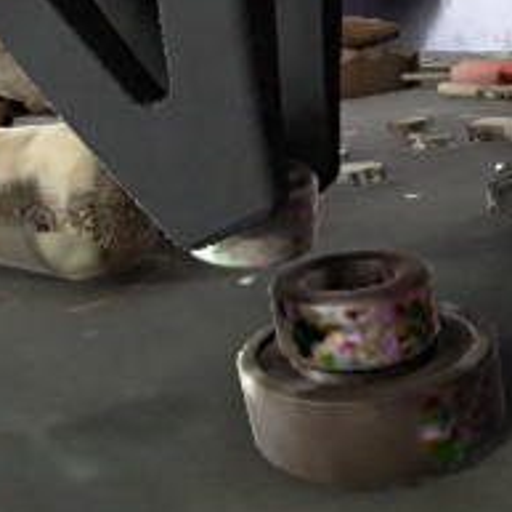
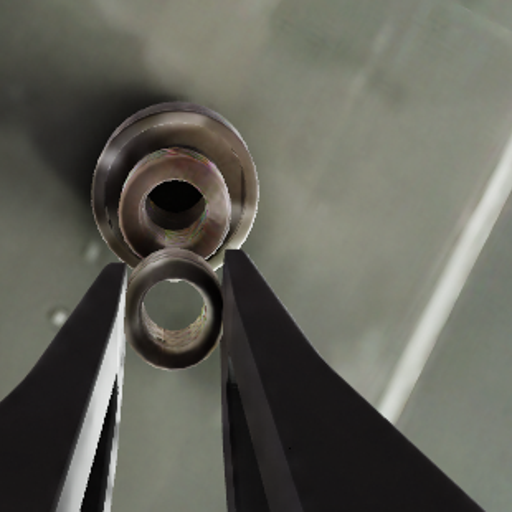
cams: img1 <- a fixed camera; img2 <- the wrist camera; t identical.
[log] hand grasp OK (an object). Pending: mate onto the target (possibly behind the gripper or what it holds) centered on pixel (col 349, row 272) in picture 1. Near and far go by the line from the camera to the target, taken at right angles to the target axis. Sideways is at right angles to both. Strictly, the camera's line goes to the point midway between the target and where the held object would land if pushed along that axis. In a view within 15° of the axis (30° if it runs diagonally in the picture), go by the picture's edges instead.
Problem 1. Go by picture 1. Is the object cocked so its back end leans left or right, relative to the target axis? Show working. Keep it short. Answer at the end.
Leading end at (250, 246)
10 mm back along its center line: (249, 161)
If it were straight, that would be at (239, 160)
The difference has a component of 10.2 px right
At about 8.42 px/mm, that's 10.2 / 8.42 = 1.2 mm
Its back end leans asin(1.2 / 10) = 7° that way, so its leading end points left
Answer: Right
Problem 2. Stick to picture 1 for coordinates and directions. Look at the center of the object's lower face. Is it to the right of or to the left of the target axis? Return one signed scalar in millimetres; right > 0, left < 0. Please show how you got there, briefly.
Leading end at (250, 246), target at (349, 272)
Gap along the axis ≈ 2.5 mm
Pushed straight on, it lands at (253, 267)
Its miss has a component of 94.2 px left
Scale that way ≈ 8.45 px/mm
Offset = 94.2 / 8.45 = 11.1 mm
Answer: -11.1
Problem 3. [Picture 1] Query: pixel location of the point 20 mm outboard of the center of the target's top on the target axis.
(331, 90)
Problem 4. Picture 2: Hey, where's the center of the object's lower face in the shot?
(173, 298)
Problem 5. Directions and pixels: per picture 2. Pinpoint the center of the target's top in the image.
(175, 213)
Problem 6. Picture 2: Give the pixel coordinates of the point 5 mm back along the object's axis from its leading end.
(173, 307)
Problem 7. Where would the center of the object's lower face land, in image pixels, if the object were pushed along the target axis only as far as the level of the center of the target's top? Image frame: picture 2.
(173, 291)
